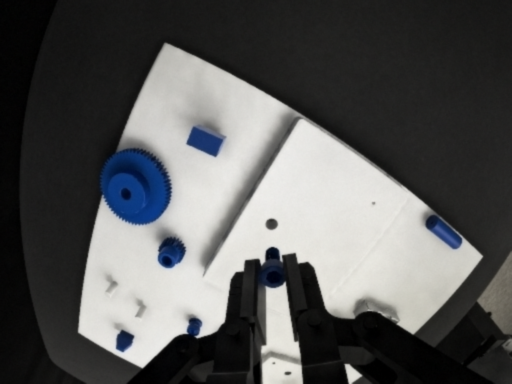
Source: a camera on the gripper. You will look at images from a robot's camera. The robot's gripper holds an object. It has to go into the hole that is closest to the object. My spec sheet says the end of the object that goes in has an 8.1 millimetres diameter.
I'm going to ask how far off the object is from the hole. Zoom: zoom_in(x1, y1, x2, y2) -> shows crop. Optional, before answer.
zoom_in(180, 180, 310, 310)
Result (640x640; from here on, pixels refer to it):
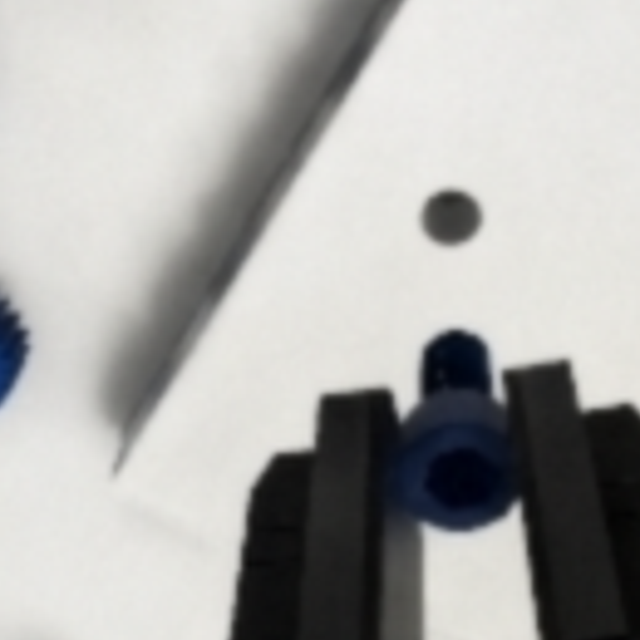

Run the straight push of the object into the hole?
No. Tilt the object's back end 7.8 degrees away from the camera, pivoting on its leading end. Move the object 2 mm away from the camera. Then push it straight in.

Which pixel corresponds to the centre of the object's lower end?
(455, 359)

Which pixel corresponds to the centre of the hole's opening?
(450, 217)

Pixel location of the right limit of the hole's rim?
(481, 215)

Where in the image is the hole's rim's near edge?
(449, 190)

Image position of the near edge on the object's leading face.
(453, 328)

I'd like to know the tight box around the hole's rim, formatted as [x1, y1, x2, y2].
[420, 190, 480, 244]

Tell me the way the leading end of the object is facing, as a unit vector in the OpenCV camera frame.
[0.04, -0.20, 0.98]

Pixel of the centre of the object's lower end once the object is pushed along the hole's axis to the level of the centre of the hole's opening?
(446, 203)

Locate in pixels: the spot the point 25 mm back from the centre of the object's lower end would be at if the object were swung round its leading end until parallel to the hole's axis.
(462, 492)

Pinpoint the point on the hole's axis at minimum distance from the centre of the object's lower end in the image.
(460, 376)
